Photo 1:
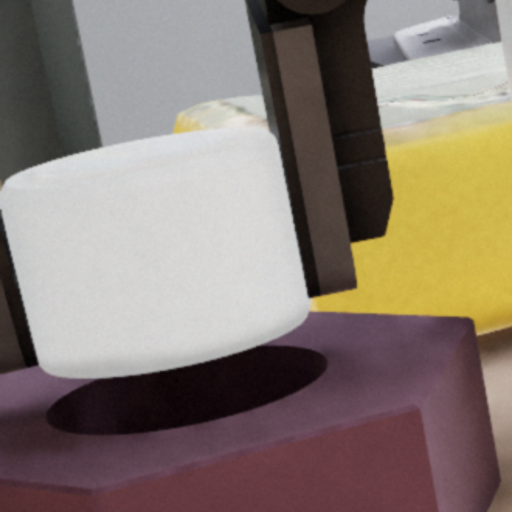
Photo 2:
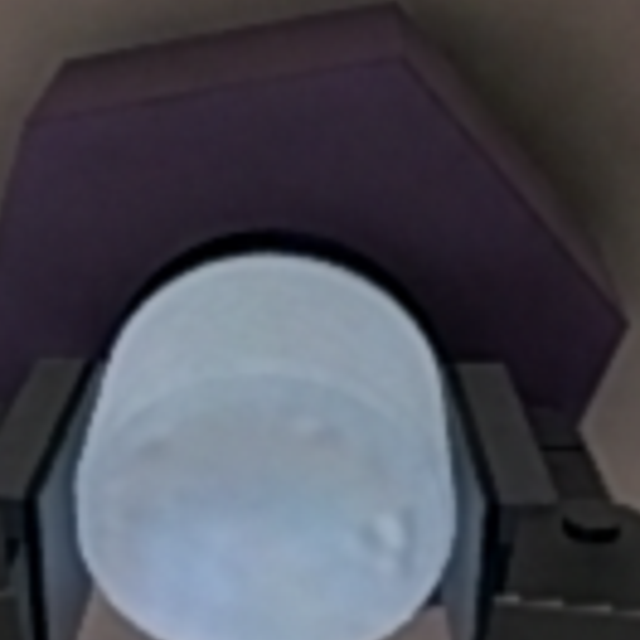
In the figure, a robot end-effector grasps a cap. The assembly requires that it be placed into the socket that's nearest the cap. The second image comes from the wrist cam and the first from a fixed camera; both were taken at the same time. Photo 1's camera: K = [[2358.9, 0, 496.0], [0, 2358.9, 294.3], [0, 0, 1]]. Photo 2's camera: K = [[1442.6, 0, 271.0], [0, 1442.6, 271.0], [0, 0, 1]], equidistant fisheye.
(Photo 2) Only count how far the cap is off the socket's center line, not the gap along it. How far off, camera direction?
1.6 mm too close to the camera.
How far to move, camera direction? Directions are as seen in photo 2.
1.6 mm away from the camera.
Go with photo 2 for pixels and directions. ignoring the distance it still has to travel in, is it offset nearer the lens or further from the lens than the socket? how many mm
nearer the lens, 1.6 mm
